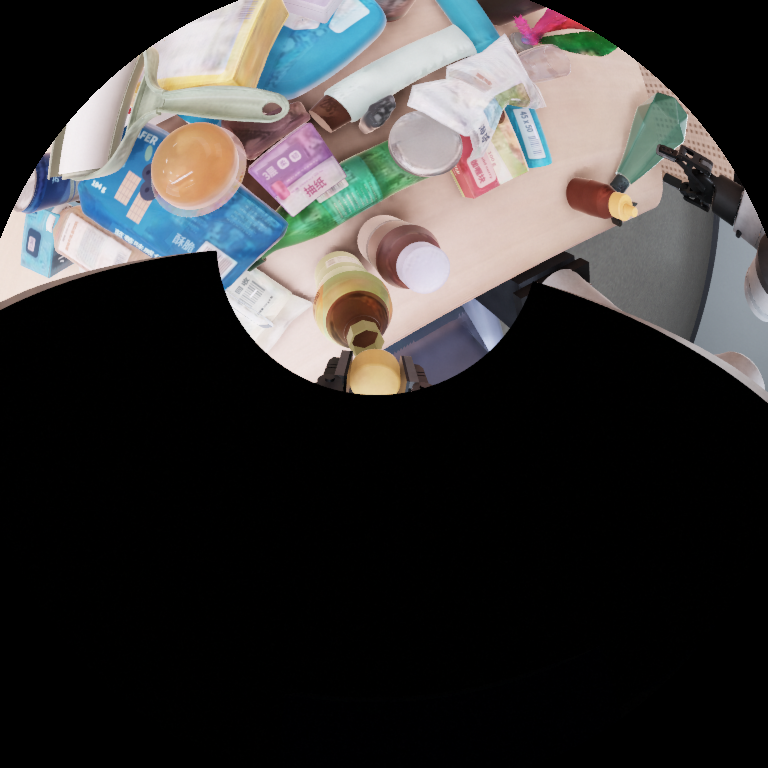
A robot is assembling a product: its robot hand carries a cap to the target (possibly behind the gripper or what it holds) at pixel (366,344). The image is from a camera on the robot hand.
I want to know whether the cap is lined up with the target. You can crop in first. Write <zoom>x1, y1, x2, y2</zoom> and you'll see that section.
<zoom>330, 300, 430, 400</zoom>
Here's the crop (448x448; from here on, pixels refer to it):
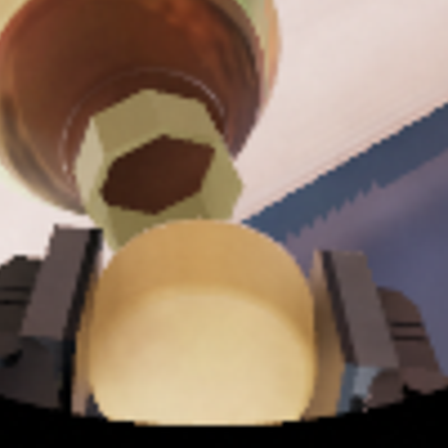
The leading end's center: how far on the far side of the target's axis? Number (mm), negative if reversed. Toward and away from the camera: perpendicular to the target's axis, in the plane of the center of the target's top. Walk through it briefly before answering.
Leading end at (202, 307), target at (165, 197)
Gap along the axis ≈ 27.8 mm
Pushed straight on, it lands at (164, 206)
Its miss has a component of 8.2 px away from the camera
Scale that way ≈ 5.27 px/mm
Offset = 8.2 / 5.27 = 1.6 mm
Final answer: 1.6
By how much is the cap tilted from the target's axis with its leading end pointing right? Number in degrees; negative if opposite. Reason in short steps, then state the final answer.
Leading end at (202, 307)
10 mm back along its center line: (201, 351)
If it were straight, that would be at (218, 350)
The difference has a component of 16.1 px left
At about 7.4 px/mm, that's 16.1 / 7.4 = 2.2 mm
Its back end leans asin(2.2 / 10) = 13° that way, so its leading end points right
Final answer: 13
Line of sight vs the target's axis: 33°
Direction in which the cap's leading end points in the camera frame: [-0.01, -0.63, 0.78]
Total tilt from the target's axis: 13°
